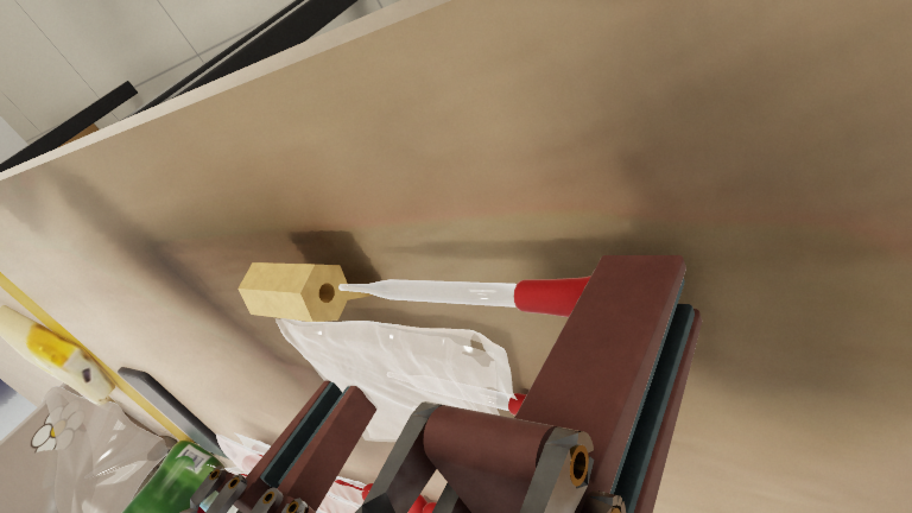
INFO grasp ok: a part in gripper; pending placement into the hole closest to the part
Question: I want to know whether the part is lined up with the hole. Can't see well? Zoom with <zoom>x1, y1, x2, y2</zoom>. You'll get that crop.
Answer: <zoom>300, 230, 430, 360</zoom>
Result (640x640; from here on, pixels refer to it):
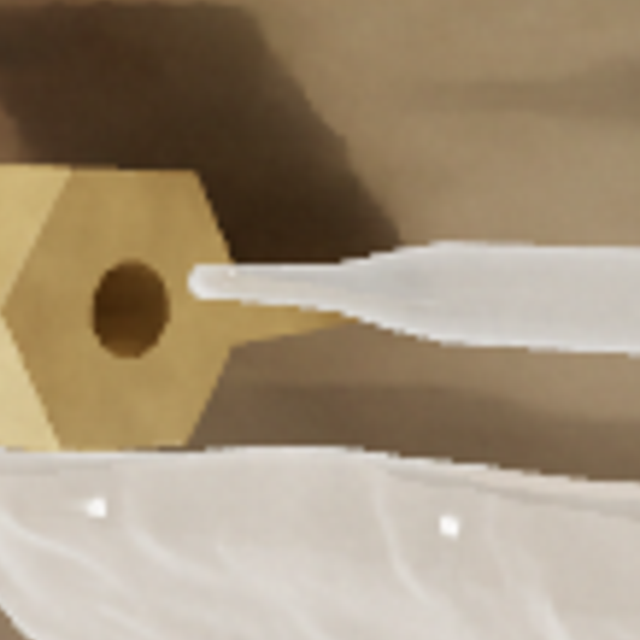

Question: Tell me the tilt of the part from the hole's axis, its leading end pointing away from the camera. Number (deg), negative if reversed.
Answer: -1

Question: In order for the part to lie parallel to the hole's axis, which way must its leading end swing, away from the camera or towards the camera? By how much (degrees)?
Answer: 1 degree away

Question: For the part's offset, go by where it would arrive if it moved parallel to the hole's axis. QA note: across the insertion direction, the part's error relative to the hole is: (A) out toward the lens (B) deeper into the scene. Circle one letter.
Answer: A

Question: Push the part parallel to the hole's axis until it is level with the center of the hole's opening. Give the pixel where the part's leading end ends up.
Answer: (115, 275)

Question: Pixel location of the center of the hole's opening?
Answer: (130, 309)

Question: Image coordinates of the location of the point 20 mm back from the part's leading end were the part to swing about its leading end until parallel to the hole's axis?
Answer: (389, 292)

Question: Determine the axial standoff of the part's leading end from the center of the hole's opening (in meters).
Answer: 0.0103

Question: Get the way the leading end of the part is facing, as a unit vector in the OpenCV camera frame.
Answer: [-0.79, 0.00, 0.62]
